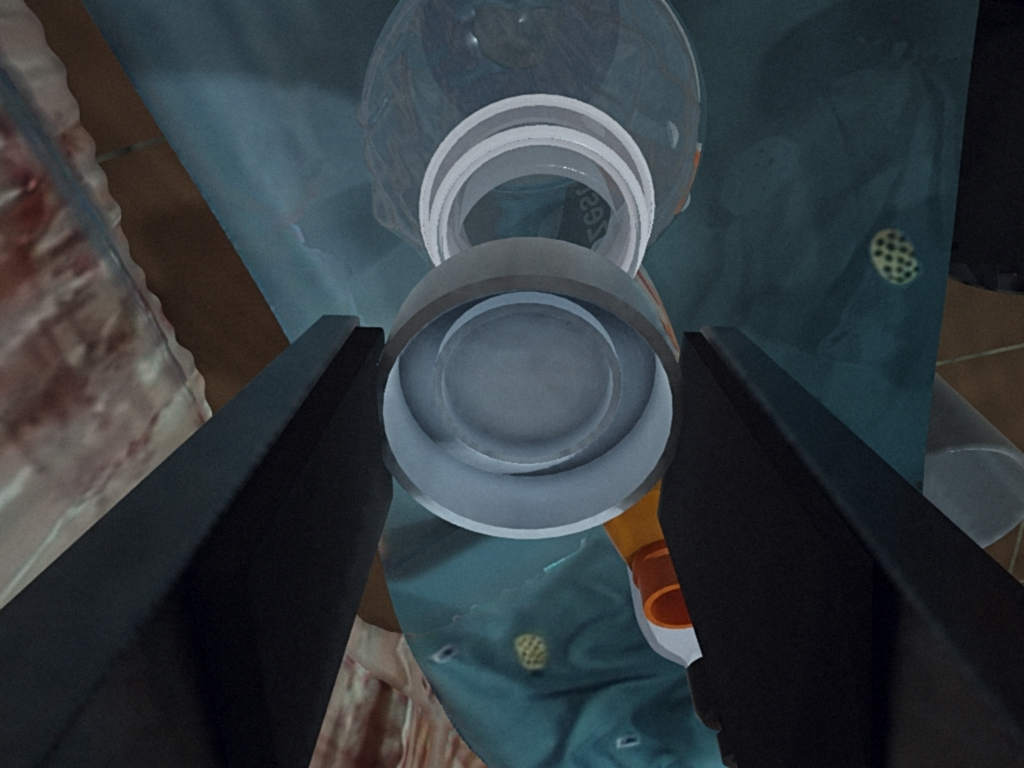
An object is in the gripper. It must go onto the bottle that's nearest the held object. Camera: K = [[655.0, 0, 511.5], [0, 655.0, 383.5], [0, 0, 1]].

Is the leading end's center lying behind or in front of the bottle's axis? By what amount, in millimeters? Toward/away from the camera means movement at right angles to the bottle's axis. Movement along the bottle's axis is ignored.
2.5 mm behind
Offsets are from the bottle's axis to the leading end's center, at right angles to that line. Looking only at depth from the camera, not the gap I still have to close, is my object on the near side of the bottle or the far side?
It's on the far side.
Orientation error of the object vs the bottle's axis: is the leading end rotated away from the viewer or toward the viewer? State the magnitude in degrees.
5.8° away
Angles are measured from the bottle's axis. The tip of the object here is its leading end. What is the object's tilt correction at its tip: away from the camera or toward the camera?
The tip needs 5.8° toward the camera.
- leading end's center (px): (526, 368)
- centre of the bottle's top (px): (540, 257)
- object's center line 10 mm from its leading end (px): (527, 412)
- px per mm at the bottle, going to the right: 6.6
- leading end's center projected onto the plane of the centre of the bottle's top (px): (523, 273)
